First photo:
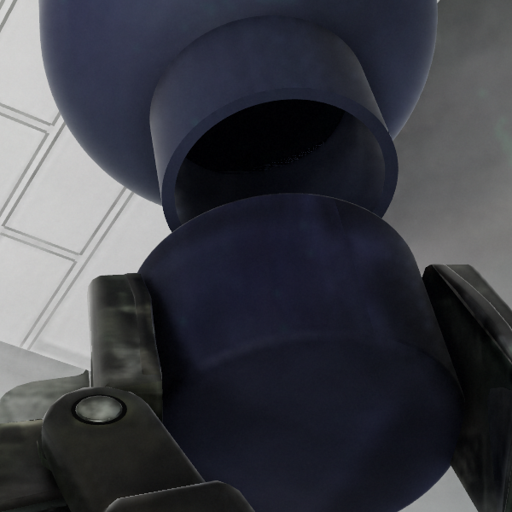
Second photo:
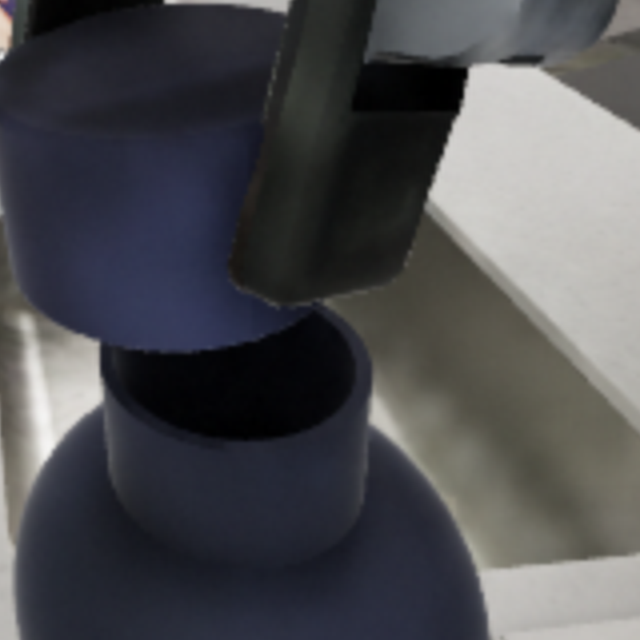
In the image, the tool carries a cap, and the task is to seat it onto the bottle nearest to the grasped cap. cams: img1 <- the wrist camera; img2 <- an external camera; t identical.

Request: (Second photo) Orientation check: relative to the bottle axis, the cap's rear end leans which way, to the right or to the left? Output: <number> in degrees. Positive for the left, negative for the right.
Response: 1

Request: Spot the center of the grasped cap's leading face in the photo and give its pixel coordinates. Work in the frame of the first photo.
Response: (270,302)

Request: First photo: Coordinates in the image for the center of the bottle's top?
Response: (279,188)

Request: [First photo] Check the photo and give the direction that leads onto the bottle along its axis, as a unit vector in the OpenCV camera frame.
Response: [-0.04, -0.65, 0.76]

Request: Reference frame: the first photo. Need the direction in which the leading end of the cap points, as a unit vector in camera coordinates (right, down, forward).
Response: [-0.02, -0.67, 0.75]

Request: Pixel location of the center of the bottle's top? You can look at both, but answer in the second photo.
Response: (229,354)

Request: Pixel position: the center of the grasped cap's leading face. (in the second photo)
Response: (170,249)

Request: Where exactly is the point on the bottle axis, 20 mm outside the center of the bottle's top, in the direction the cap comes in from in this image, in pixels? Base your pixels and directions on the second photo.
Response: (227,235)

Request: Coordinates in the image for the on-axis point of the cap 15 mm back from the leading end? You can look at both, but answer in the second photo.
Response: (162,150)

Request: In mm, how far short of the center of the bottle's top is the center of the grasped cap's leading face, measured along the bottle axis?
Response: 18.9 mm

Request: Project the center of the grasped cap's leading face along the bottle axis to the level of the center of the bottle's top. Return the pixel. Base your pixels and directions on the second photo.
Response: (176,359)

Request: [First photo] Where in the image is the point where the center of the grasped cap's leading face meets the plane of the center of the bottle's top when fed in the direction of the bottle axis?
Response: (251,221)

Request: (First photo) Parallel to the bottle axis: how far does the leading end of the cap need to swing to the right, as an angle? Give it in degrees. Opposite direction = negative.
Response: -1
